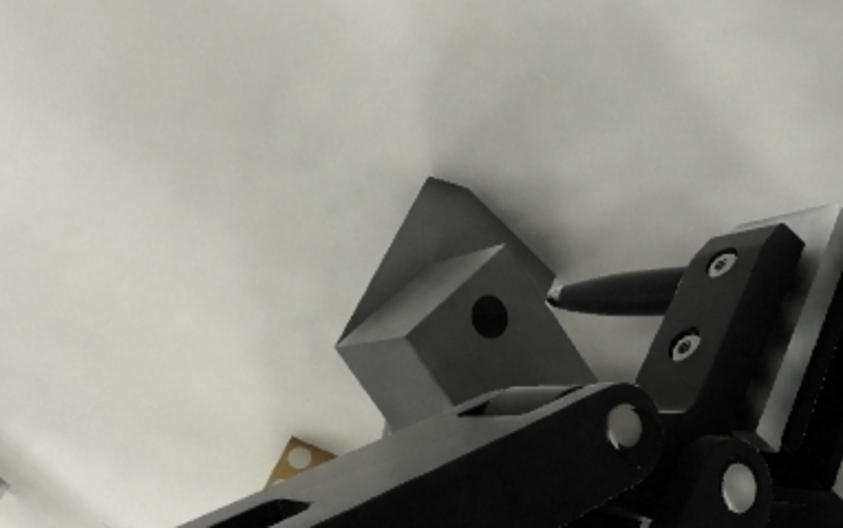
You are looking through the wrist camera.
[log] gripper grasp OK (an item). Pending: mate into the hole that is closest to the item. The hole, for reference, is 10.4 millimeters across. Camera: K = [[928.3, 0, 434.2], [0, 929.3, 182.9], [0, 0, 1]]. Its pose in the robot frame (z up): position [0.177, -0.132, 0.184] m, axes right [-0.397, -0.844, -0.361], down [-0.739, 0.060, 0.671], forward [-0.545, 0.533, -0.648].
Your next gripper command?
Swing the item's rear end 4° toward the top of the picture and 3° further from the camera, pivoting on its leading end. Move the item 1.7 mm toward the bottom of the picture and 1.6 mm nearer to the camera. Then guide it straight in.

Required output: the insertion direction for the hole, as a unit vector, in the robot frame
[-0.41, 0.88, -0.22]

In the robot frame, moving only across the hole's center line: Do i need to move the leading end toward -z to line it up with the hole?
no

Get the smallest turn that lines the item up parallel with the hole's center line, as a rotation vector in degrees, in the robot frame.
[4, 2, 0]

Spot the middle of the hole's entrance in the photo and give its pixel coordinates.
(489, 316)

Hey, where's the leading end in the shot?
(552, 298)

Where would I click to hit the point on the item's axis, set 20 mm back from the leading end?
(609, 295)

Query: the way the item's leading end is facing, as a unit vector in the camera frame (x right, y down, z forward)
[-0.46, 0.14, 0.87]

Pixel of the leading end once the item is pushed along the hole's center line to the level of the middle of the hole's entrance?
(494, 308)
